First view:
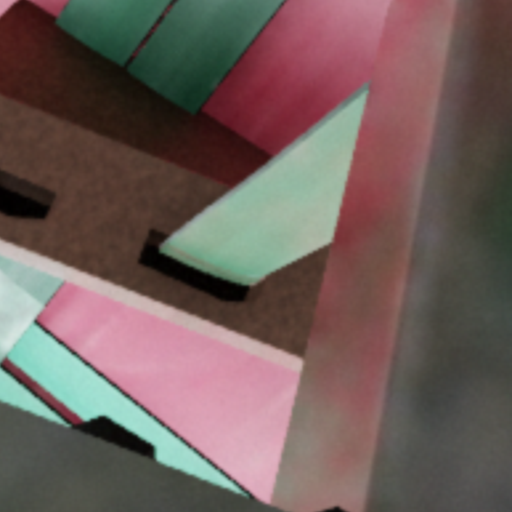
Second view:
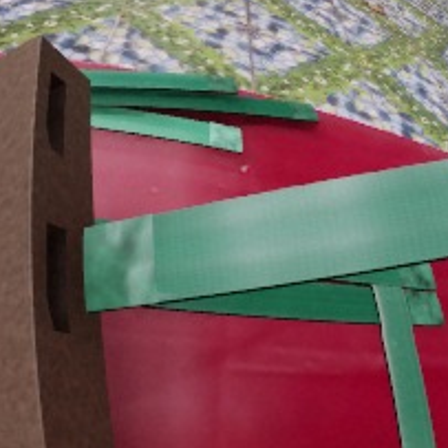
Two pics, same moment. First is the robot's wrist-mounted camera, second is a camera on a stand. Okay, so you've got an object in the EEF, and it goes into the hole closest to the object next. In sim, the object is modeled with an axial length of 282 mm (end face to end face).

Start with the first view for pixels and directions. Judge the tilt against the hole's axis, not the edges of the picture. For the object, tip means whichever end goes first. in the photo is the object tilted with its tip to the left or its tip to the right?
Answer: left
